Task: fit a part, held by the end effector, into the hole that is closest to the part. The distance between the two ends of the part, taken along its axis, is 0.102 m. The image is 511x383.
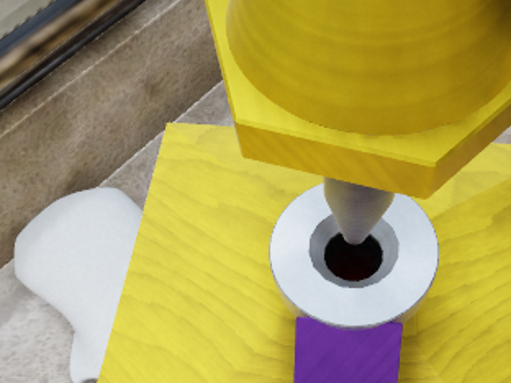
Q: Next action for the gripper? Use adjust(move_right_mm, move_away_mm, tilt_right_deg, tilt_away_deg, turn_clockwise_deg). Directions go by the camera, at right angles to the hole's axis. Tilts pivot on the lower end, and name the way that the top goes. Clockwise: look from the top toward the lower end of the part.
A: adjust(0.0, 1.9, -1, -1, 0)
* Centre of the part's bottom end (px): (354, 234)
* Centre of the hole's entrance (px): (353, 247)
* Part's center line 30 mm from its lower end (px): (369, 87)
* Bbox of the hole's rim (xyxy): [312, 212, 395, 284]
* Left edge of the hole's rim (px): (312, 245)
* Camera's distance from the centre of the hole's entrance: 9.1 cm
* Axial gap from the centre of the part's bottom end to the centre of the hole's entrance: 8 mm
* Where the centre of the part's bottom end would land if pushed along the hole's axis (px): (353, 257)
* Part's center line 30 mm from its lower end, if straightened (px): (362, 89)
